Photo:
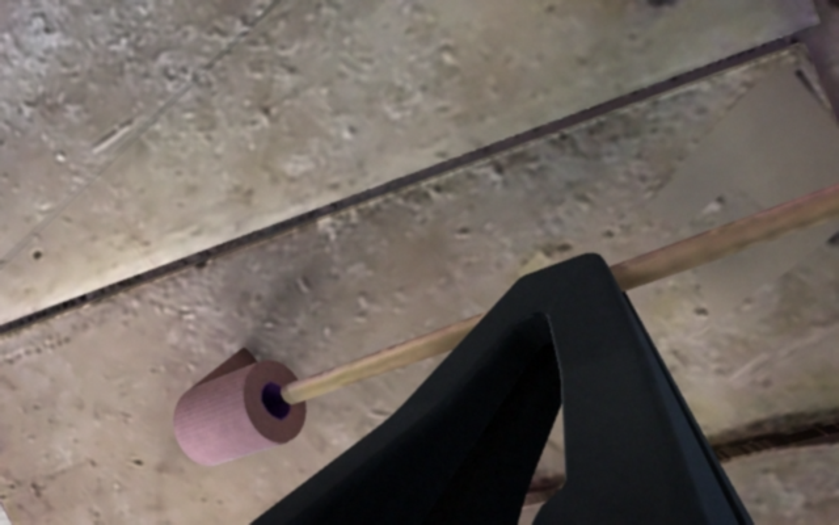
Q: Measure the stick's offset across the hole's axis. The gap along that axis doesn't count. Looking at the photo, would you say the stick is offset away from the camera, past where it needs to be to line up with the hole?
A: Yes
